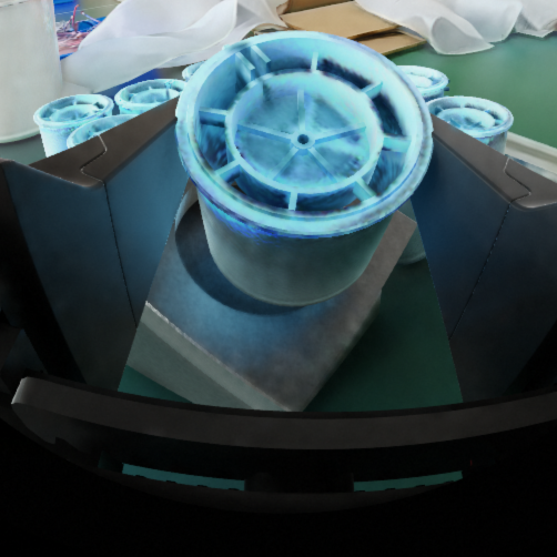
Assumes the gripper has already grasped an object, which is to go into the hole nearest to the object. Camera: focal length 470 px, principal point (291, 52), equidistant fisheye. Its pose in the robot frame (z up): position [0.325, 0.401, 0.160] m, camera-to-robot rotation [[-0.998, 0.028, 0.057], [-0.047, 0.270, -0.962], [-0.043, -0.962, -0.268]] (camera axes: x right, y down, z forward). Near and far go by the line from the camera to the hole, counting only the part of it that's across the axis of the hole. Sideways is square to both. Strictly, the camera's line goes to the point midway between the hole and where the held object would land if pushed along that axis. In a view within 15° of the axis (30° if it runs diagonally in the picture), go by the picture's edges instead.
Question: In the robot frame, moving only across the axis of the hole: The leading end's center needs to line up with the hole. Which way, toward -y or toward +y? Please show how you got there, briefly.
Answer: Move to the right ≈ -7.2 mm, along [-0.88, 0.21, -0.42]
Move away from the viewer ≈ -3.1 mm, along [-0.36, -0.88, 0.31]
y: -7.2 × 0.21 + -3.1 × -0.88 = 1.2 mm
Final answer: +y
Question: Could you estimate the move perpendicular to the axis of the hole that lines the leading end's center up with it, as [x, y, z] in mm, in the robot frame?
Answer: [7.5, 1.2, 2.0]
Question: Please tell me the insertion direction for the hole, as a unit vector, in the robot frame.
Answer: [0.30, -0.43, -0.85]
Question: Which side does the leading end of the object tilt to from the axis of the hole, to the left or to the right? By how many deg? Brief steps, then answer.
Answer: Leading end at (291, 227)
50 mm back along its center line: (304, 125)
If it were straight, that would be at (346, 130)
The difference has a component of 39.5 px to the left
At about 4.58 px/mm, that's 39.5 / 4.58 = 8.6 mm
Its rear end leans asin(8.6 / 50) = 10° that way, so its leading end points to the right
Final answer: right, 10 deg
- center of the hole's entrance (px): (262, 232)
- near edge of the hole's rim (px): (221, 303)
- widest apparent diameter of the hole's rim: 172 px
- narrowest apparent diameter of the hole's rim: 150 px
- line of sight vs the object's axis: 26 deg
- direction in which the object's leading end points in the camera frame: [-0.06, 0.74, 0.67]
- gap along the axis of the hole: 6.0 mm
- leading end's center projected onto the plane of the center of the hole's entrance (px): (286, 235)
